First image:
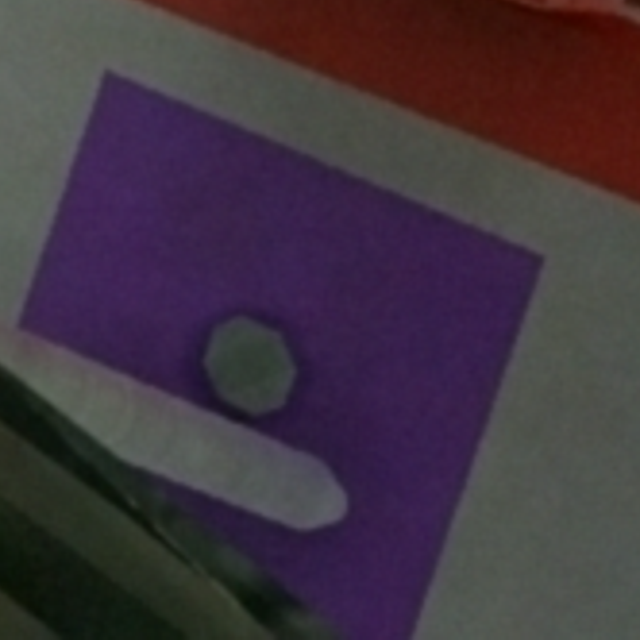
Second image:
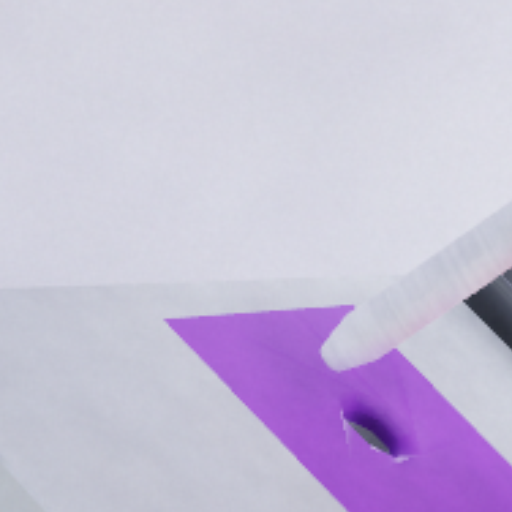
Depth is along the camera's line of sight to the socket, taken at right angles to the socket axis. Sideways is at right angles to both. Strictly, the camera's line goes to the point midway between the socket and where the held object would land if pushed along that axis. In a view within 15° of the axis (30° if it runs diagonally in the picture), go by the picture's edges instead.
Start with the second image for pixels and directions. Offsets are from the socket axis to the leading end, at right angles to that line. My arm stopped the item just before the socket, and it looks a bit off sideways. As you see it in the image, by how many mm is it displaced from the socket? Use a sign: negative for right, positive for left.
+8 mm
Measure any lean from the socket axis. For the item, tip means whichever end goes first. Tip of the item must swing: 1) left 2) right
2
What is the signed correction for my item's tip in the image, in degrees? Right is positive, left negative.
17°
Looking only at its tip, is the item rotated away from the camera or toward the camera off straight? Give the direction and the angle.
Toward the camera, 14°
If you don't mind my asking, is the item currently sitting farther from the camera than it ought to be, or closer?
closer
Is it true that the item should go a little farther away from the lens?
Yes
